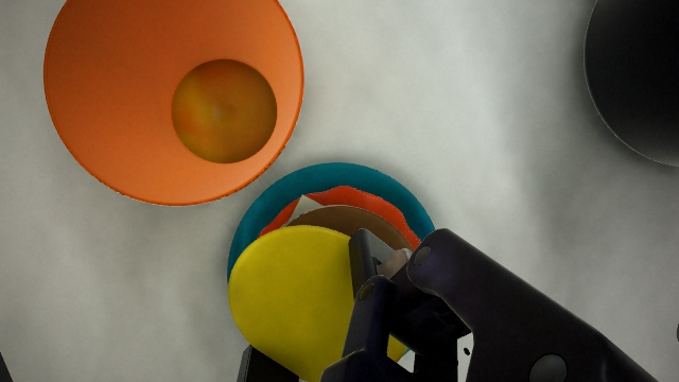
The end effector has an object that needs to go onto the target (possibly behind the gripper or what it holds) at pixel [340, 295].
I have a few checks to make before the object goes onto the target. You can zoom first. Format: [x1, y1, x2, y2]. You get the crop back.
[180, 22, 540, 382]
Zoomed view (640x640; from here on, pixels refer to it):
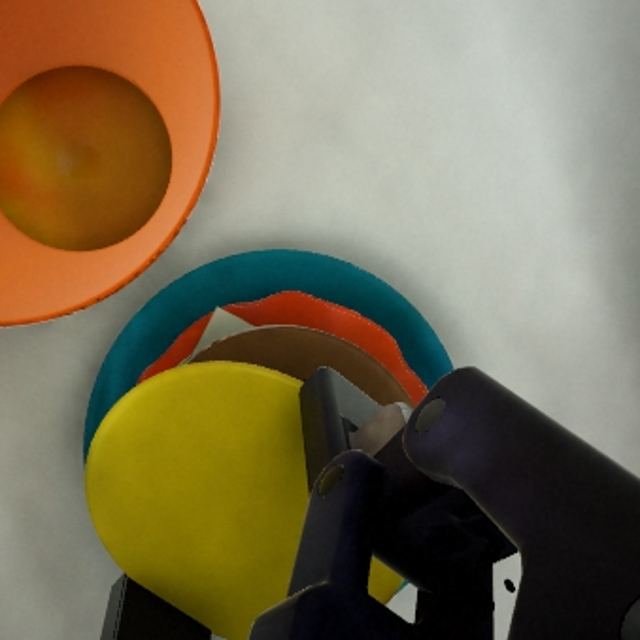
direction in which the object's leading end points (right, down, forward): [-0.05, -0.31, 0.95]
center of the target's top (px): [284, 485]
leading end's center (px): [249, 507]
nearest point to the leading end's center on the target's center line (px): [288, 506]
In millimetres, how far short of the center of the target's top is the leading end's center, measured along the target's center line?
Can't tell exactly when looking along the axis: probably 5 to 25 mm. A look from the side would help.
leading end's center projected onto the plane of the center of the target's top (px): [248, 486]
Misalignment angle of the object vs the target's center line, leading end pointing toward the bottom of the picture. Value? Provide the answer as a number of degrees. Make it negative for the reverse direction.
-16
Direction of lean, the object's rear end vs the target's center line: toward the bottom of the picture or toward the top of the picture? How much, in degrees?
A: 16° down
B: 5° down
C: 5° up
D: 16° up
A
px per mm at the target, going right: 4.6
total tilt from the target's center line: 16°
